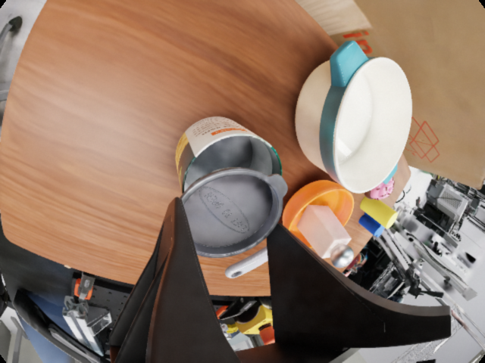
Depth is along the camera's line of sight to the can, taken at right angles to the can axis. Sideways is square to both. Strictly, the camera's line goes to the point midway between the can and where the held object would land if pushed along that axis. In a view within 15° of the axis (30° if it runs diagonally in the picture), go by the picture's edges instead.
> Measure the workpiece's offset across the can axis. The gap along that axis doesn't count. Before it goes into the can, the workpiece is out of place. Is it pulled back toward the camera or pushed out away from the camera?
Pushed out
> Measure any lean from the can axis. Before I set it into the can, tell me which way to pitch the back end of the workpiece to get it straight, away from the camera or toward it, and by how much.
Toward the camera by 2°
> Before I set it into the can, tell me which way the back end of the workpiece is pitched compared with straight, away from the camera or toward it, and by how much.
Away from the camera by 2°
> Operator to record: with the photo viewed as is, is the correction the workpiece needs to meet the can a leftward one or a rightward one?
Rightward
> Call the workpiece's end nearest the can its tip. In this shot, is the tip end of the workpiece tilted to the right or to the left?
It's tilted to the right.
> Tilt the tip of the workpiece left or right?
Left
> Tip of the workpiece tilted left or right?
Right
